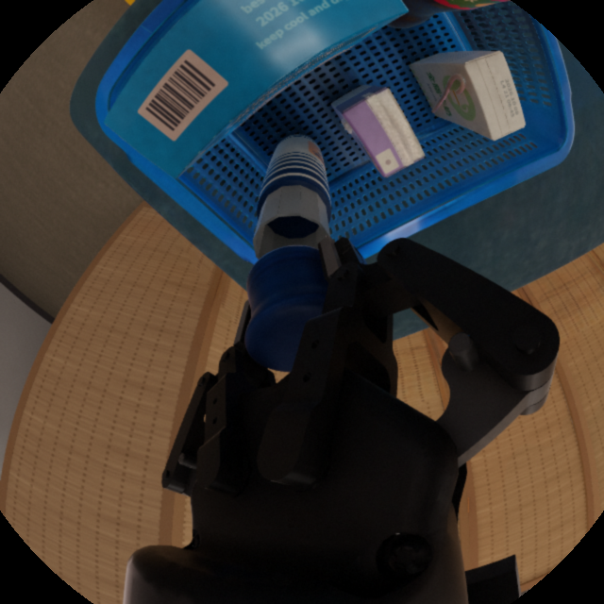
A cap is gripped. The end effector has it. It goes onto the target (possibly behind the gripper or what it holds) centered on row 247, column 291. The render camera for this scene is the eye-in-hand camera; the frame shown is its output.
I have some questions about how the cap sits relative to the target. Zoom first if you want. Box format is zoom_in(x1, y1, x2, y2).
zoom_in(190, 160, 420, 390)
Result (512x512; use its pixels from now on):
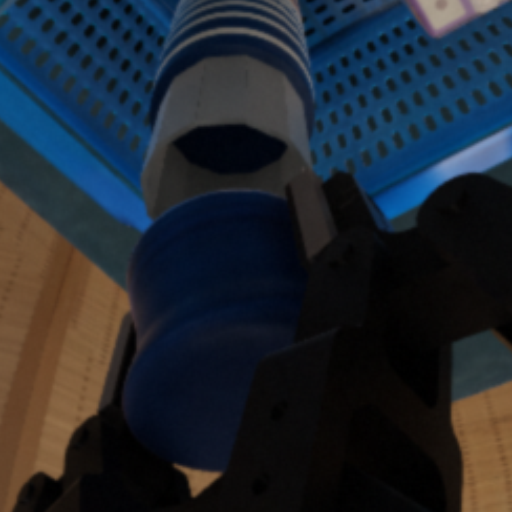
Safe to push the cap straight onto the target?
No. Swing the cap's back end 10° left and 5° away from the camera, pivoting on its leading end. Shift the cap 1.4 mm left and 13.0 mm towards the camera. Then slide it straight on.
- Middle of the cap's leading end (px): [229, 276]
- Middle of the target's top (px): [227, 194]
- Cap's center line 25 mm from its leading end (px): [247, 358]
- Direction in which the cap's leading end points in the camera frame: [-0.17, -0.70, 0.70]
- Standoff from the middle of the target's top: 13.9 mm
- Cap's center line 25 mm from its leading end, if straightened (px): [225, 365]
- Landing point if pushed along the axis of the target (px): [230, 236]
